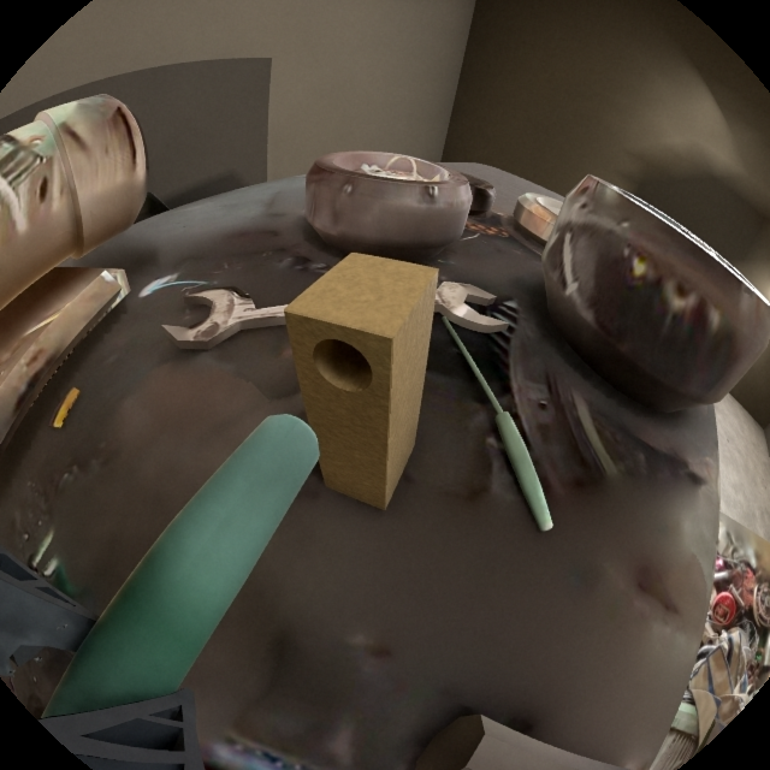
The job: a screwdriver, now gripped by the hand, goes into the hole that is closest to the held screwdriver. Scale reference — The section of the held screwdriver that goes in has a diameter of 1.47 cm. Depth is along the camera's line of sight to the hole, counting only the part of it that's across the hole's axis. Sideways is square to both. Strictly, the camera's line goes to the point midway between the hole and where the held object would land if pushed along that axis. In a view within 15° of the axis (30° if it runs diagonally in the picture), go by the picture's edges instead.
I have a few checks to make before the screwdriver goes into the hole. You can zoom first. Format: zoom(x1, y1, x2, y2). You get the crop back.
zoom(60, 280, 480, 700)
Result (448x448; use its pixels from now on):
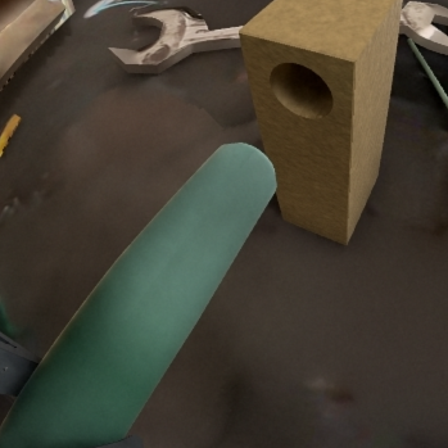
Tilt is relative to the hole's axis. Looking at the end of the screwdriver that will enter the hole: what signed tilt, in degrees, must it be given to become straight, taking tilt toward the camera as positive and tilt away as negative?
7°
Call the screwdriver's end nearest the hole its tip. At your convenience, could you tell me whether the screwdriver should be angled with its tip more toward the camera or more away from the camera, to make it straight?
Toward
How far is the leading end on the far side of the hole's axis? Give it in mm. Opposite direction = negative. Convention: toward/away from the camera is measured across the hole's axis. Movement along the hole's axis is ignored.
+0.6
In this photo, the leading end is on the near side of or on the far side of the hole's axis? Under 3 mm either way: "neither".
neither
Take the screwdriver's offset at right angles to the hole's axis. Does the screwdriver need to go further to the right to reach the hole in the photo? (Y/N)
N
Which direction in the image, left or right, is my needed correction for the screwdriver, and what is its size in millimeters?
Left, 0.6 mm
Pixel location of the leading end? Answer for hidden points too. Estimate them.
[254, 159]
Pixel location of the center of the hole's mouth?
[300, 92]
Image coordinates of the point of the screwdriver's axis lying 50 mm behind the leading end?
[98, 374]
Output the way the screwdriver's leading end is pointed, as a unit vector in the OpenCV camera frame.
[0.36, -0.58, 0.74]
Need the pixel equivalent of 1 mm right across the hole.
4.3
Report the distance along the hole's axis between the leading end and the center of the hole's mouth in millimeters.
20.6 mm
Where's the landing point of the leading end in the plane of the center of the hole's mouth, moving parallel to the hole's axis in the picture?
[301, 95]
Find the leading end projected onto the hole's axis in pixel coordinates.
[253, 156]
